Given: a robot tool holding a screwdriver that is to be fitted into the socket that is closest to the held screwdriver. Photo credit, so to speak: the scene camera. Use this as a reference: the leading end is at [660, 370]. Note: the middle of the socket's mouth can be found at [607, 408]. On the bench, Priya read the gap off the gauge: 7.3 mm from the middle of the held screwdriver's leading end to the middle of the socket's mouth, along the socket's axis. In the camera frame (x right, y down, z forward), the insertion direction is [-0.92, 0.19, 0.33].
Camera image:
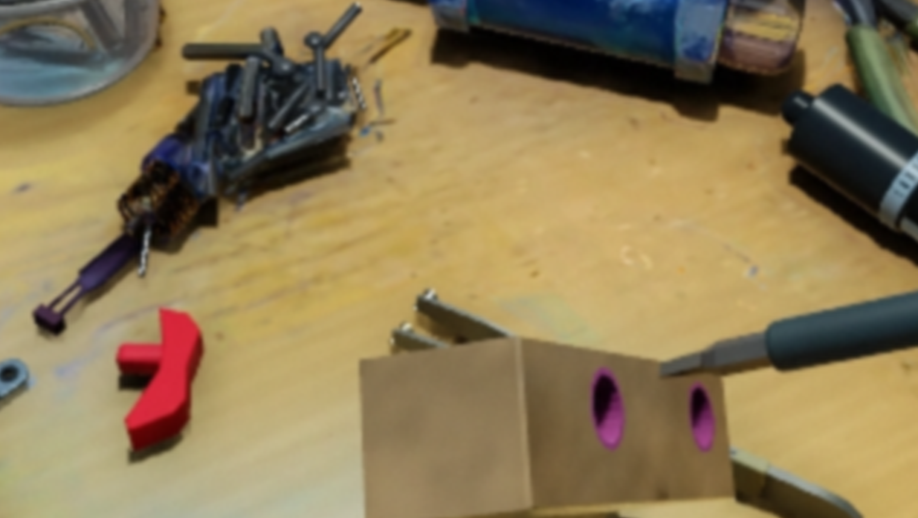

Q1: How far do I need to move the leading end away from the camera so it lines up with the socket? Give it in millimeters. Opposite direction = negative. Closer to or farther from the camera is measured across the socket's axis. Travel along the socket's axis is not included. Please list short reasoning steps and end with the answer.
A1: Leading end at [660, 370], socket at [607, 408]
Gap along the axis ≈ 7.3 mm
Pushed straight in, it lands at [613, 377]
Its miss has a component of 9.3 px further from the camera
Scale that way ≈ 2.84 px/mm
Offset = 9.3 / 2.84 = 3.3 mm
Answer: -3.3

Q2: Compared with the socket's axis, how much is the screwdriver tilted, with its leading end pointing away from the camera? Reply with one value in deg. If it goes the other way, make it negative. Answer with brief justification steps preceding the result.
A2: Leading end at [660, 370]
30 mm back along its center line: [859, 330]
If it were straight, that would be at [865, 341]
The difference has a component of 3.0 px nearer to the camera
At about 1.81 px/mm, that's 3.0 / 1.81 = 1.7 mm
Its tail end leans asin(1.7 / 30) = 3° that way, so its leading end points further from the camera
Answer: 3

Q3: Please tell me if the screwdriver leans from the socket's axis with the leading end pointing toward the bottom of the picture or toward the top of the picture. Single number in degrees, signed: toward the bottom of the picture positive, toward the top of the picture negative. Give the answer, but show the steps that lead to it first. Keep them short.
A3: Leading end at [660, 370]
30 mm back along its center line: [859, 330]
If it were straight, that would be at [865, 341]
The difference has a component of 11.6 px toward the top of the picture
At about 7.56 px/mm, that's 11.6 / 7.56 = 1.5 mm
Its tail end leans asin(1.5 / 30) = 3° that way, so its leading end points toward the bottom of the picture
Answer: 3

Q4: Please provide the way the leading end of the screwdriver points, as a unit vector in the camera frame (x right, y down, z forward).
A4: [-0.90, 0.25, 0.37]

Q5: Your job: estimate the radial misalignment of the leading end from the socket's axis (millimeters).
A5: 5.3
